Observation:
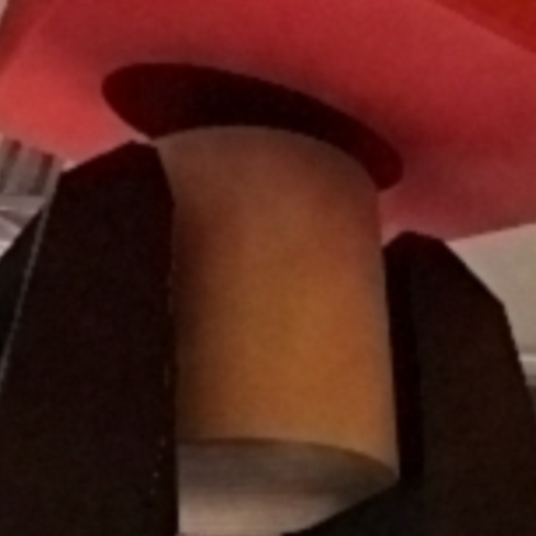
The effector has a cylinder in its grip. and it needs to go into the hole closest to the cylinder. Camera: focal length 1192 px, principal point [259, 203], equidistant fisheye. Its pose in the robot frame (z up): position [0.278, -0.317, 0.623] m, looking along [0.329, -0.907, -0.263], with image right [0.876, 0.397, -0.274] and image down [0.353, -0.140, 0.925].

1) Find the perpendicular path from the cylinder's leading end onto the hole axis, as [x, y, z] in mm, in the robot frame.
[-1.1, 1.9, 0.0]

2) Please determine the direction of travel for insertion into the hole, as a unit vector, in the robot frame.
[0.00, 0.00, -1.00]

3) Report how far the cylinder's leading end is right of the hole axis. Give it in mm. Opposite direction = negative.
0

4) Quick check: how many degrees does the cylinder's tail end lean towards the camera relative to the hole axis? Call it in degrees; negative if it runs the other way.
17.6

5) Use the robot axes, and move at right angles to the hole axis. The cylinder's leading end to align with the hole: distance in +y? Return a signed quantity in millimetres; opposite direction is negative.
2

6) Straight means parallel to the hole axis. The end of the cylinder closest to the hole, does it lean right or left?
It leans left.

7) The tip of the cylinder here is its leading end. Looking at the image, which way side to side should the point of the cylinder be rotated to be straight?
Right

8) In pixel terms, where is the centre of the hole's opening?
[251, 134]

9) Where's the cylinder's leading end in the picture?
[234, 205]

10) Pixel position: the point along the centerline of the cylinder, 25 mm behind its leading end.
[237, 446]

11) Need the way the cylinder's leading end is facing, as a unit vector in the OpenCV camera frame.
[-0.02, -0.85, 0.52]

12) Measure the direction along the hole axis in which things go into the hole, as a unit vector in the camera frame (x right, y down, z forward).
[0.27, -0.93, 0.26]

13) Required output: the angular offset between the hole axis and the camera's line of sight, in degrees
71.7°

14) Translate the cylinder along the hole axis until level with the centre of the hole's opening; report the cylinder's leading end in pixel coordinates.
[253, 142]
